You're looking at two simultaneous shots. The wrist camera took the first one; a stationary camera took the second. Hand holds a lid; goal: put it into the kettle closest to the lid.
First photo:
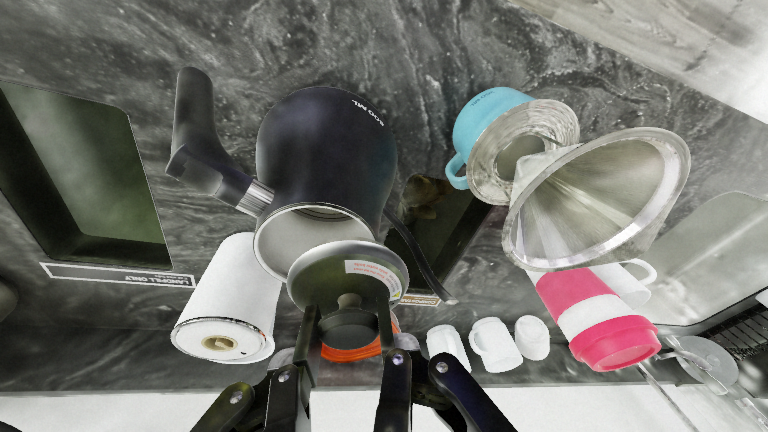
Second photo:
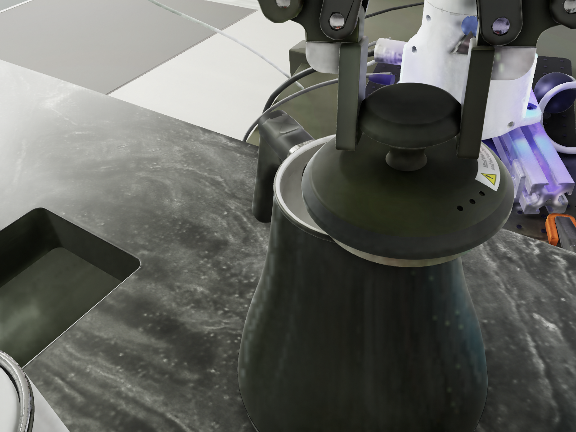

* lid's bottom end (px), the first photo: (349, 271)
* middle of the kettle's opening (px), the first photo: (317, 253)
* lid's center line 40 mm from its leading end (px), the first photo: (349, 324)
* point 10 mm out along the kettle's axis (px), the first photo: (316, 264)
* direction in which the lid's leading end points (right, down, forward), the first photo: [-0.10, -0.62, 0.78]
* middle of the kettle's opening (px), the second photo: (363, 179)
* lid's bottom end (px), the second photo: (402, 206)
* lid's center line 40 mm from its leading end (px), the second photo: (409, 121)
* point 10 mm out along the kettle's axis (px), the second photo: (364, 160)
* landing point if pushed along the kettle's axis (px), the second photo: (401, 211)
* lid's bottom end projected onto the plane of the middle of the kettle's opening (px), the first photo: (349, 268)

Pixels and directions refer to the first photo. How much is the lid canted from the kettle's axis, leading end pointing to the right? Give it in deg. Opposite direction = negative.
0

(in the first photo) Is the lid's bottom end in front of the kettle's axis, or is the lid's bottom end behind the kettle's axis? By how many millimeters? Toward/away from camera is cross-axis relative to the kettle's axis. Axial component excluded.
behind, 14.7 mm

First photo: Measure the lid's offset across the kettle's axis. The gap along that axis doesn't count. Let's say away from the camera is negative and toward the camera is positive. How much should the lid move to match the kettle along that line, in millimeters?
+14.7 mm
